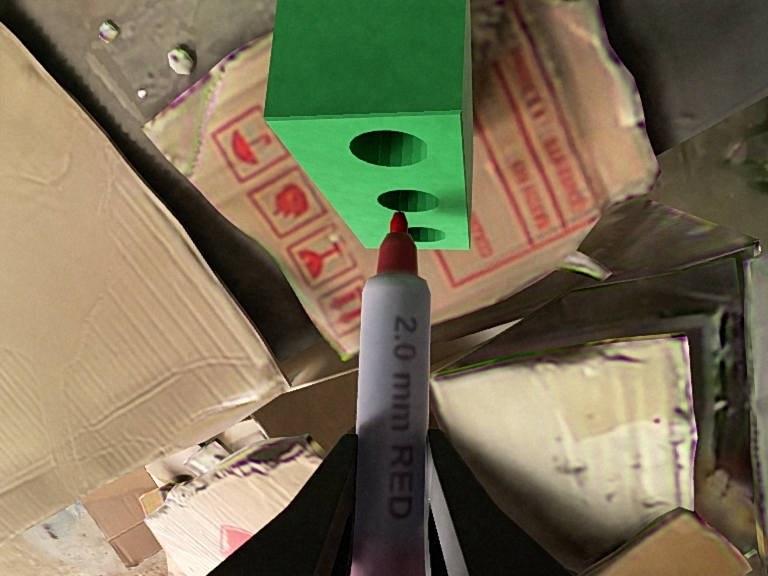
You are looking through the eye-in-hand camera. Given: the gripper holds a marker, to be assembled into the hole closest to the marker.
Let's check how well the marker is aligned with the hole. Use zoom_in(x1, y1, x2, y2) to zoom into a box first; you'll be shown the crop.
zoom_in(300, 160, 480, 340)
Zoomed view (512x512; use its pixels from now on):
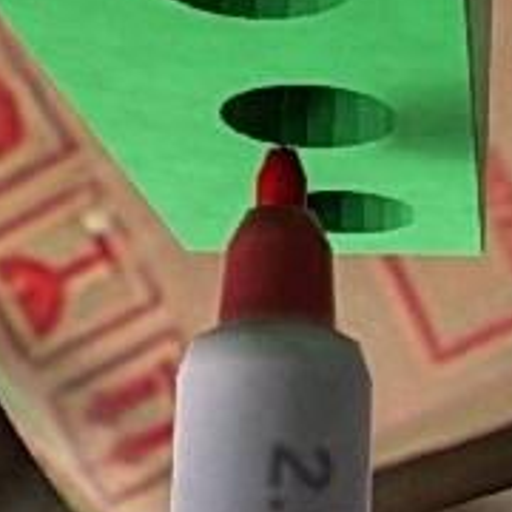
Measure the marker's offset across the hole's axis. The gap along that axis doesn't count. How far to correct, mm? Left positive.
-2 mm
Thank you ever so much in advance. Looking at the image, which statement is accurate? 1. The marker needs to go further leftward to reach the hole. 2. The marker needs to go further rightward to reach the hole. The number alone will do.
2
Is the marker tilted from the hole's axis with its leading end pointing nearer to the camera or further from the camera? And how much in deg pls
1.0° nearer
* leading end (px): x=282, y=145
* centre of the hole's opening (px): x=308, y=118
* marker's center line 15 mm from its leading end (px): x=277, y=319
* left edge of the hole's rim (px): x=218, y=113
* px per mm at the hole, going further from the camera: 4.2
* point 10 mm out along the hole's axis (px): x=301, y=231
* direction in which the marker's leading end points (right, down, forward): [0.04, -0.98, 0.17]
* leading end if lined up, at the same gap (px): x=306, y=147
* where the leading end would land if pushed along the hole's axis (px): x=284, y=116
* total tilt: 1.8°
